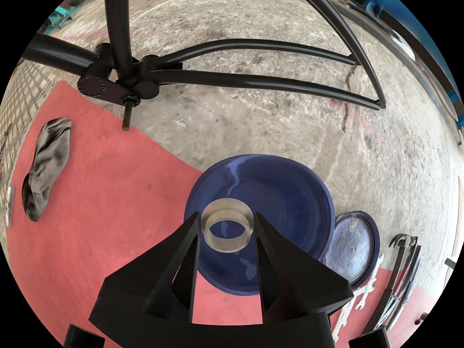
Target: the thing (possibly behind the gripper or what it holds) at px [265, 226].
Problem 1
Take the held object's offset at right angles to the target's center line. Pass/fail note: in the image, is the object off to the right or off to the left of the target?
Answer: Off to the left
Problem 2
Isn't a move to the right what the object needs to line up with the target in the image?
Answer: Yes
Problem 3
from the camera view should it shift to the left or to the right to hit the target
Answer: to the right
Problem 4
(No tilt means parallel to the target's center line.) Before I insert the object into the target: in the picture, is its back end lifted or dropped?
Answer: Dropped
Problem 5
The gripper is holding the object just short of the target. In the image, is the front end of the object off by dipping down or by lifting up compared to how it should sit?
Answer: up
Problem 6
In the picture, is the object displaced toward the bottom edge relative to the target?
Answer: No
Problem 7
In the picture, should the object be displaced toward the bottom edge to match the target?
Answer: Yes
